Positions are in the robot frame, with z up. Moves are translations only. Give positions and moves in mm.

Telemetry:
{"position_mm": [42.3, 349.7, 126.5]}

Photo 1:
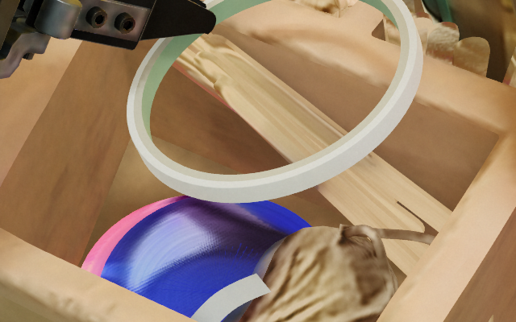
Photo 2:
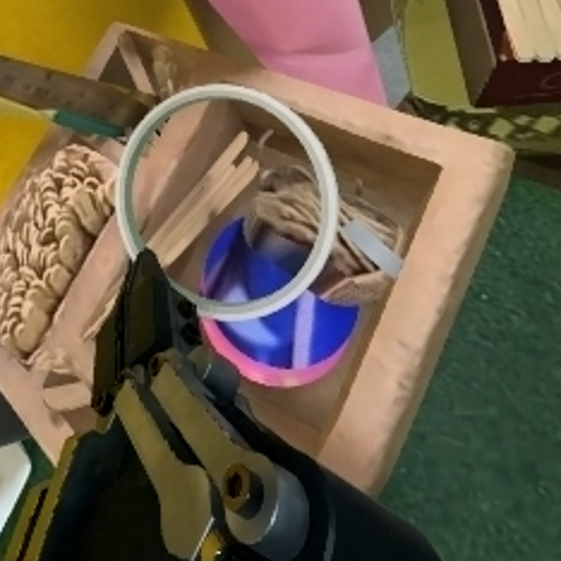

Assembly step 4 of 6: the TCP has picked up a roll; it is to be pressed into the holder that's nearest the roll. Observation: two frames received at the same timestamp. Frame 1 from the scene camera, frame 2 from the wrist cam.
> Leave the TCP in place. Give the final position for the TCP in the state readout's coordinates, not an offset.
[42.3, 349.7, 126.5]

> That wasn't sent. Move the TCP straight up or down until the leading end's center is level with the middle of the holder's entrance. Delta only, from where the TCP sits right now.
[0.0, 0.0, -26.5]
